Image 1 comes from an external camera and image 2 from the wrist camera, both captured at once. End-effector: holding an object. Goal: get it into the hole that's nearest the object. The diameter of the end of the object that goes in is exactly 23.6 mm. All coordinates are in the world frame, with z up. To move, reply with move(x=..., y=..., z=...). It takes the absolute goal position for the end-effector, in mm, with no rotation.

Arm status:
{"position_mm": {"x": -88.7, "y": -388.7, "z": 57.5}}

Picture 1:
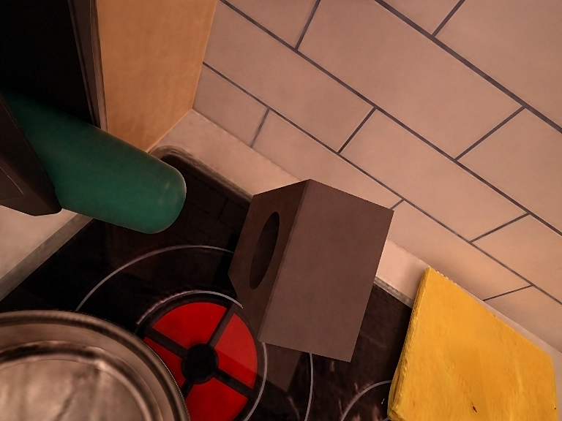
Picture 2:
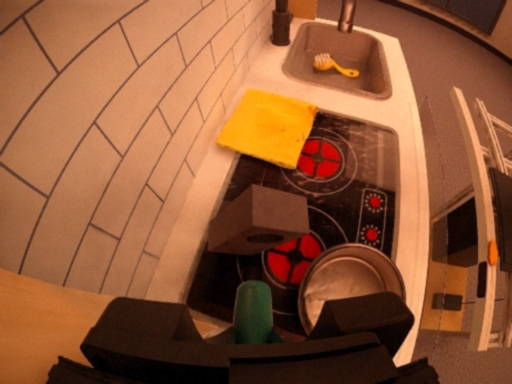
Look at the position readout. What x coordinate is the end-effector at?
-88.7
